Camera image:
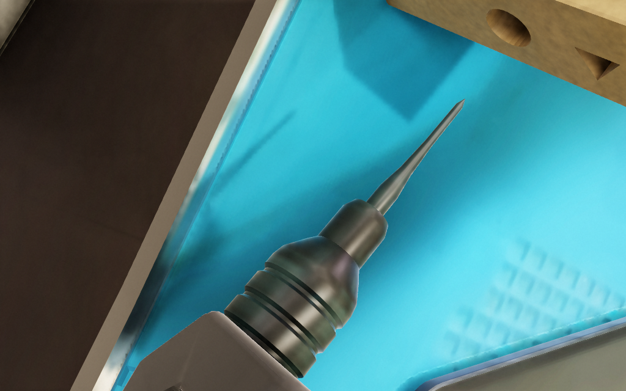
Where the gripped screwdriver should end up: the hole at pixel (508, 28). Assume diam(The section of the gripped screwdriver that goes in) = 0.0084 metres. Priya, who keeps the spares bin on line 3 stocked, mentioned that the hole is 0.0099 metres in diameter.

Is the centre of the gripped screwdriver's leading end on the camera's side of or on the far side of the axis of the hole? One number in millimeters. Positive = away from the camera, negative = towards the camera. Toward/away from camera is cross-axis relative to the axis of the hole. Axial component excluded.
-9

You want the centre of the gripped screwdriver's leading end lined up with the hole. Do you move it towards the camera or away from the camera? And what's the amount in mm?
away, 9 mm

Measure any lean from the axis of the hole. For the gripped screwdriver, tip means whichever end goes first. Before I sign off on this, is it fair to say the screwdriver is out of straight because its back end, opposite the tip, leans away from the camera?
No

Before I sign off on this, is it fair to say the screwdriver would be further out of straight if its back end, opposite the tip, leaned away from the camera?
No

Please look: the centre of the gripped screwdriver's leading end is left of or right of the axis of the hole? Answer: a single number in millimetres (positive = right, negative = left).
2

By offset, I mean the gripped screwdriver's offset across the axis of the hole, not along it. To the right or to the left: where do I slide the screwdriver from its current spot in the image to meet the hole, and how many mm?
To the left, 2 mm
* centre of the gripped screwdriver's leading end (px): (465, 98)
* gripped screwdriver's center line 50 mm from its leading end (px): (279, 323)
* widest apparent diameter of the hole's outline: 52 px
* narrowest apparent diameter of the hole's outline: 26 px
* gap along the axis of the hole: 20 mm
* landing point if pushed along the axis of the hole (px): (532, 14)
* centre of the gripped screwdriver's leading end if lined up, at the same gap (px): (444, 106)
